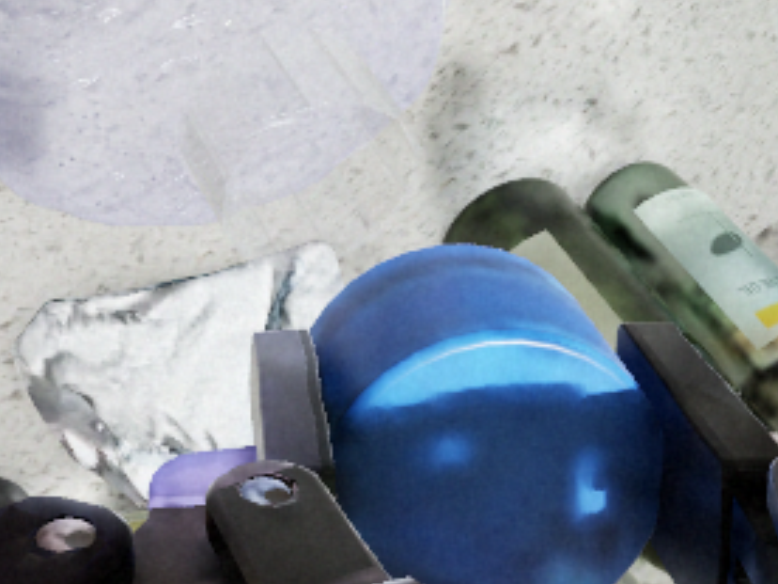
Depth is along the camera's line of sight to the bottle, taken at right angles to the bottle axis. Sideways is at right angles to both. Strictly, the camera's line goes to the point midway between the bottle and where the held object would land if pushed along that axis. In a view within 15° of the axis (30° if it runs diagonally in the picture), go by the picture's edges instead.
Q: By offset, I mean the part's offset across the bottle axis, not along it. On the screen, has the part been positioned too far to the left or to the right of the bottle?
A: It has been positioned too far to the left.
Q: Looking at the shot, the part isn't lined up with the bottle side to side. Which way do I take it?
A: Right
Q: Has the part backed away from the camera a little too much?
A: No
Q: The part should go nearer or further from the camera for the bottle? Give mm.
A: Further, 5.6 mm.
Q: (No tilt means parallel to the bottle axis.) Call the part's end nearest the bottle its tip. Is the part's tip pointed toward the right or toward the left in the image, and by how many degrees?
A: Toward the right, 5°
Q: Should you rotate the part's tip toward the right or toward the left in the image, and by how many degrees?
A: Toward the left, 5°
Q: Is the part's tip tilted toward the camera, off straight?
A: No.
